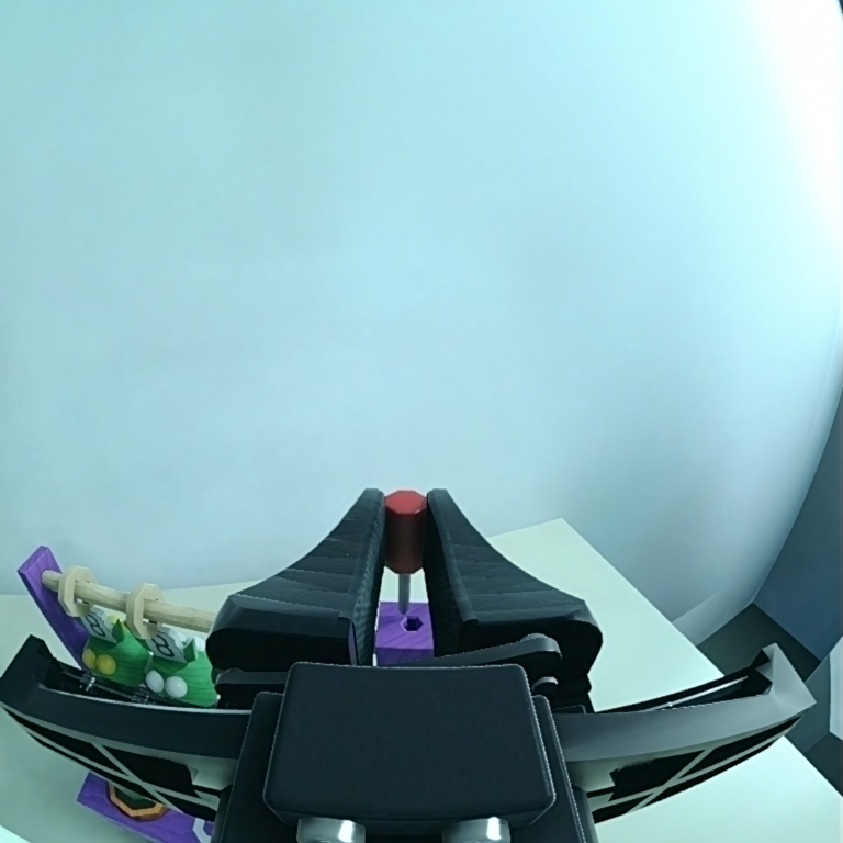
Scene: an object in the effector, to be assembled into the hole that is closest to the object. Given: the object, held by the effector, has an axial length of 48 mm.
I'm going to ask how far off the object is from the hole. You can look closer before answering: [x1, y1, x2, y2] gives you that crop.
[340, 530, 460, 650]
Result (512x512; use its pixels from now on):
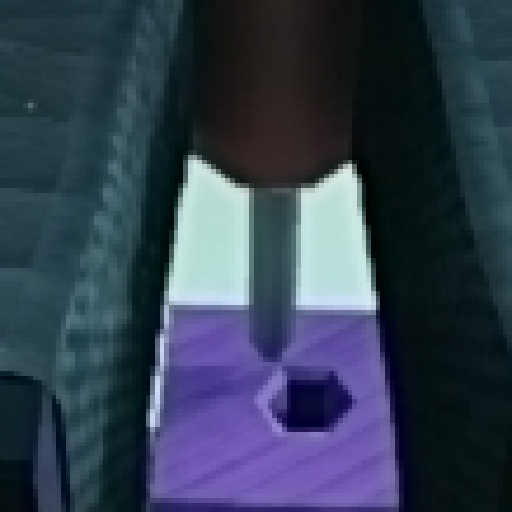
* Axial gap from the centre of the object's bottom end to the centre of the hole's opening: 2.7 mm
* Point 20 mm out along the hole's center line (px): (305, 234)
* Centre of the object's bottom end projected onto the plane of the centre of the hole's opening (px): (271, 374)
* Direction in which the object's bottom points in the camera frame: [-0.04, 0.93, 0.37]
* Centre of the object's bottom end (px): (271, 353)
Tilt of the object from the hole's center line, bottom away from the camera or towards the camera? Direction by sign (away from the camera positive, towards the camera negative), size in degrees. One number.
-1
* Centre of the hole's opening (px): (304, 400)
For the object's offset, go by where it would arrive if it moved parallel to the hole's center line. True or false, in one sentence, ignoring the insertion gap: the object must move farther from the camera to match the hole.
False, it must not move farther from the camera.
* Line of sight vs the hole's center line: 39°
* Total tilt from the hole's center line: 1°
